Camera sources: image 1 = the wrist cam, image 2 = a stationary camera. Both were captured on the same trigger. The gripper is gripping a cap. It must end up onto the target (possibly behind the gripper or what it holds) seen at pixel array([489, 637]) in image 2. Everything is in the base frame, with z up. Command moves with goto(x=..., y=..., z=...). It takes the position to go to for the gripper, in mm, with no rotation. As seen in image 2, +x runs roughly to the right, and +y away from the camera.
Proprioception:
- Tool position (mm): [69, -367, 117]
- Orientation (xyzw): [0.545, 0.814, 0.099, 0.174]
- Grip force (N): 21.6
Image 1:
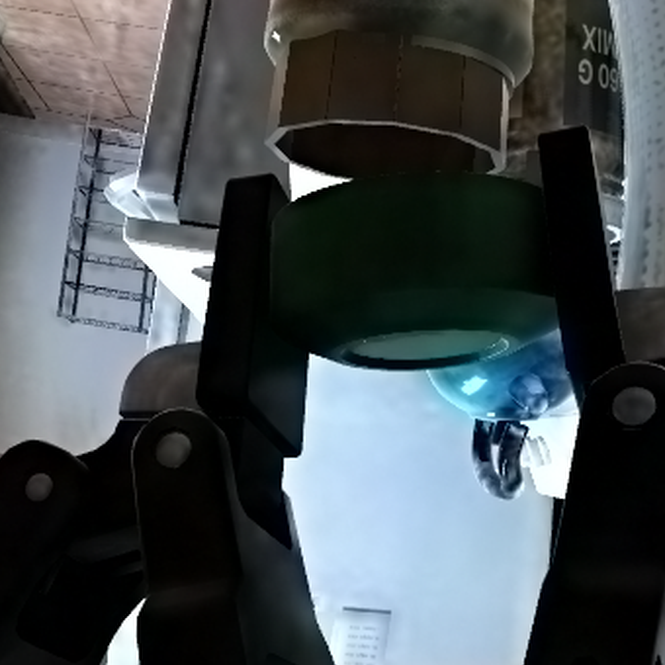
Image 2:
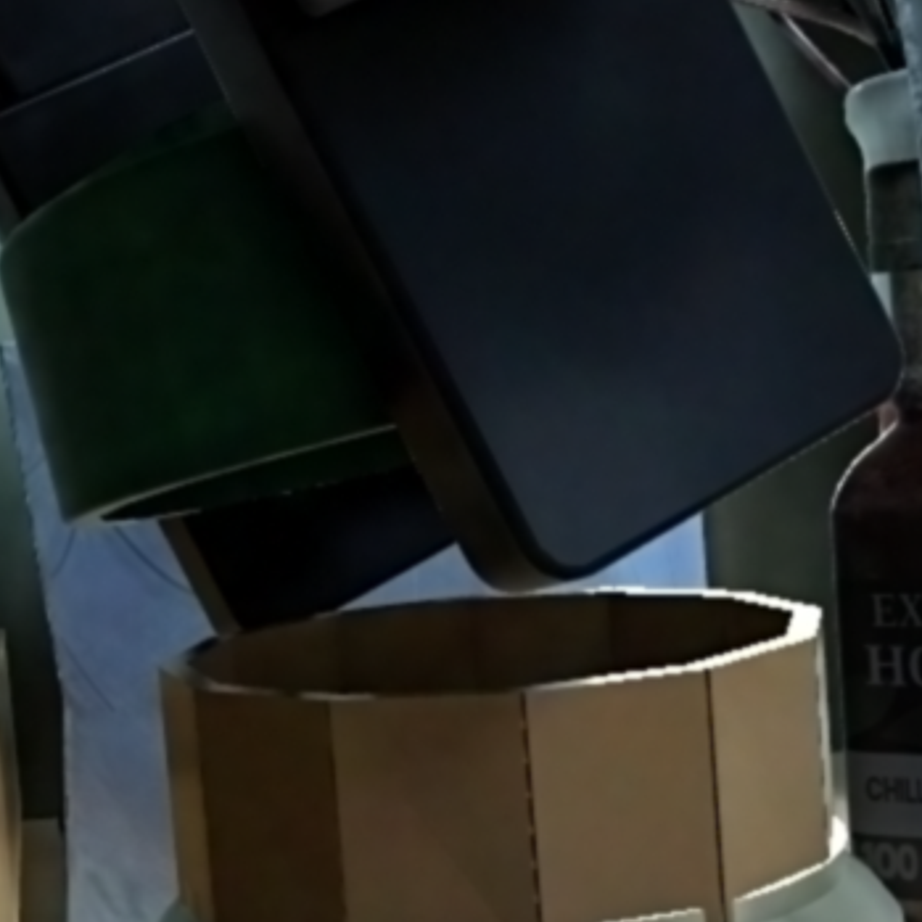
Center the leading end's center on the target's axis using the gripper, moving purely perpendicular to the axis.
goto(x=72, y=-372, z=117)
